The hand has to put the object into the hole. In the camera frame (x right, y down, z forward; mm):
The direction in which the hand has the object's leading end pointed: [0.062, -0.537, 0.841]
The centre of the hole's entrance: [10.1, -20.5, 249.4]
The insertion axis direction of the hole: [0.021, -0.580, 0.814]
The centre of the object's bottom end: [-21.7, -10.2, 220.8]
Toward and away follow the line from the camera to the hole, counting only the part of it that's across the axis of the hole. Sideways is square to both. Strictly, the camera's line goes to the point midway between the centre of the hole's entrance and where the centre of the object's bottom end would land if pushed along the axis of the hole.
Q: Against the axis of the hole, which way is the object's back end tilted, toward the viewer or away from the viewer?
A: toward
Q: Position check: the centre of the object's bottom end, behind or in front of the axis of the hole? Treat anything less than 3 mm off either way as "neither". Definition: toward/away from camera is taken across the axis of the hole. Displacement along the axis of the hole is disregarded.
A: in front
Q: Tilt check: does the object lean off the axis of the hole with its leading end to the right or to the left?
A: right
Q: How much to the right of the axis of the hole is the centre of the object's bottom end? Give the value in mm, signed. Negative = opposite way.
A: -31.7
